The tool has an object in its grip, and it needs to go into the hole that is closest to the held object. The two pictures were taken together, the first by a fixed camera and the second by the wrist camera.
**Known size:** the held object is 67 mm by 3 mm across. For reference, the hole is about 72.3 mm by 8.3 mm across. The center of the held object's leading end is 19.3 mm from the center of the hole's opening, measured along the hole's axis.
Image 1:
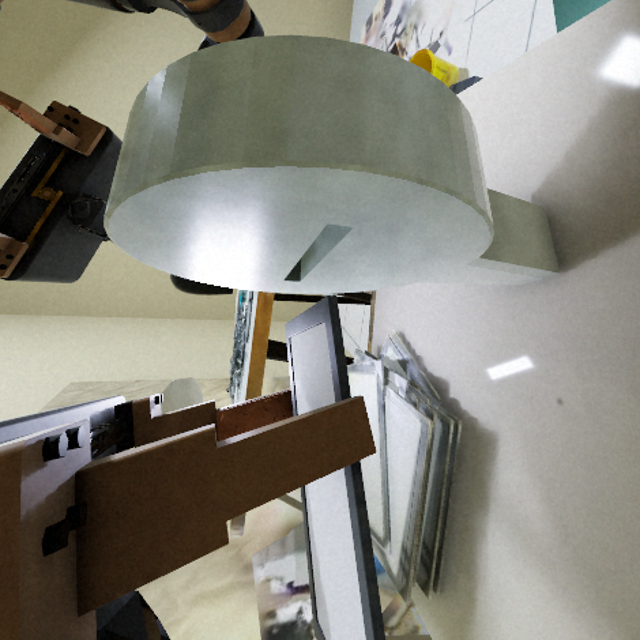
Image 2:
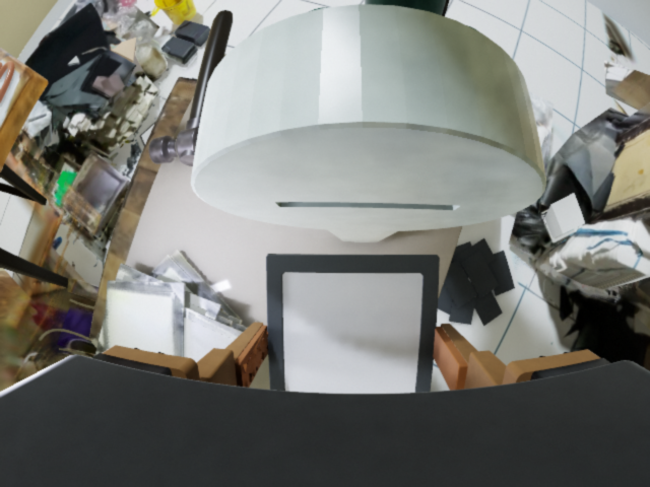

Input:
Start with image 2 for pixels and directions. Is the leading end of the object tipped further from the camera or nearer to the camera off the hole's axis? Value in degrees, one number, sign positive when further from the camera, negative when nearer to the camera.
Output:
-7.9
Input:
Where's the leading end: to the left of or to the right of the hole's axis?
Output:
Left
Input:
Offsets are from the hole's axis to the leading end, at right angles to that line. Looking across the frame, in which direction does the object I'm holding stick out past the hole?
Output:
To the left.
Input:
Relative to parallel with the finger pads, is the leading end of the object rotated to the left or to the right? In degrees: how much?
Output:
Right, 0.3°
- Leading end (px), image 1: [305, 312]
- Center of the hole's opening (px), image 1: [310, 260]
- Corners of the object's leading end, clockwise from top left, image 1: [285, 323], [327, 295], [336, 294], [291, 322]
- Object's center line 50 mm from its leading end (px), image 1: [321, 458]
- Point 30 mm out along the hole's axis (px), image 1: [308, 339]
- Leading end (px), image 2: [353, 254]
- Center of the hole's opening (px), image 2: [368, 205]
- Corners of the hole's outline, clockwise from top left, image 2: [274, 202], [460, 205], [454, 210], [279, 206]
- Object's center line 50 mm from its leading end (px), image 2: [350, 376]
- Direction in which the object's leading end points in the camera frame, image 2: [0.00, -1.00, -0.02]
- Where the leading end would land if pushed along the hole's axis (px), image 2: [353, 204]
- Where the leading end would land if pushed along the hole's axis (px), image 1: [306, 264]
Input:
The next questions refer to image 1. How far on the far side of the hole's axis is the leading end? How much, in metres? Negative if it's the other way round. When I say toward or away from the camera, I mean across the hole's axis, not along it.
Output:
+0.006
